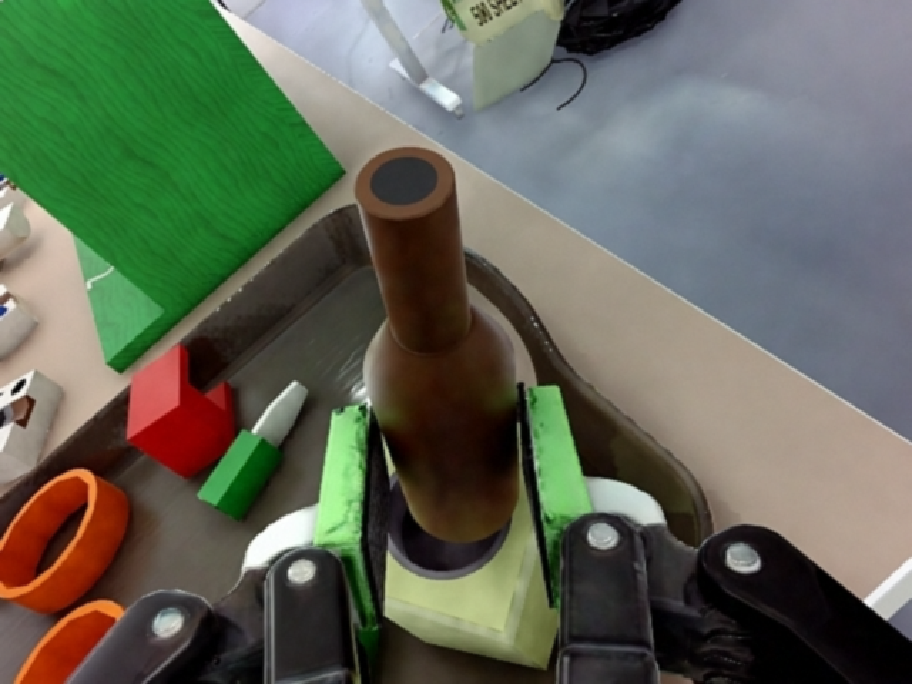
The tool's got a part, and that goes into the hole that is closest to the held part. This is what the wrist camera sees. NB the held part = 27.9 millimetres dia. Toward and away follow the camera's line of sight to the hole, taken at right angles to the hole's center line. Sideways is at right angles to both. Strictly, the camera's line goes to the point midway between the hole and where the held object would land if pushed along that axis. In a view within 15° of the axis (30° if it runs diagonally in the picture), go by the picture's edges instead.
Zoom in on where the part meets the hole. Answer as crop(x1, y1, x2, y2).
crop(290, 150, 740, 600)
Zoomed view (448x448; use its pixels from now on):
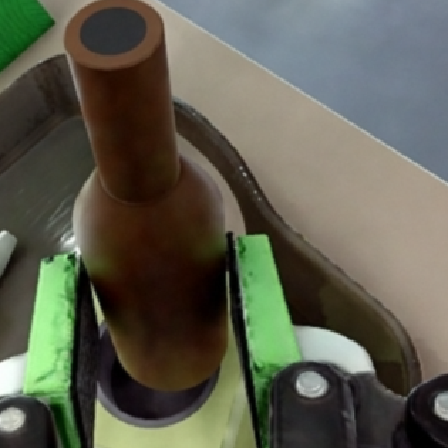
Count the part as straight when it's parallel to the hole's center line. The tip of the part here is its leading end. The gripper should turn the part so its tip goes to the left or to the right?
So the tip goes to the right.
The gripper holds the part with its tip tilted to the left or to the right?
The tip is tilted to the left.
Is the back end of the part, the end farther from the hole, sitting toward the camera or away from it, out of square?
Away from it
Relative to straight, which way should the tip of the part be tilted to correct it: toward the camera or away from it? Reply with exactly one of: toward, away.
away
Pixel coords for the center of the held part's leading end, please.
(171, 336)
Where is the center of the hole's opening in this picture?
(153, 358)
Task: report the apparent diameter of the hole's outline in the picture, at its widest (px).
121 px
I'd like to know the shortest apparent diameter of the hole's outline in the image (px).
115 px
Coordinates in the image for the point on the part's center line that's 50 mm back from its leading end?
(152, 235)
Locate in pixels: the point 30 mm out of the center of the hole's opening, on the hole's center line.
(132, 324)
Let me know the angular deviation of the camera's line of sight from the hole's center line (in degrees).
18°
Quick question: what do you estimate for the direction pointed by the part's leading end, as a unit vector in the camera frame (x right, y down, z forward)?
[0.08, 0.55, 0.83]
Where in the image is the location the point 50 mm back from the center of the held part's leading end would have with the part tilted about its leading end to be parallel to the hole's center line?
(135, 260)
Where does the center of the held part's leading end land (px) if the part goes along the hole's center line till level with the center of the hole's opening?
(178, 350)
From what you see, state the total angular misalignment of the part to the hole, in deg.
7°
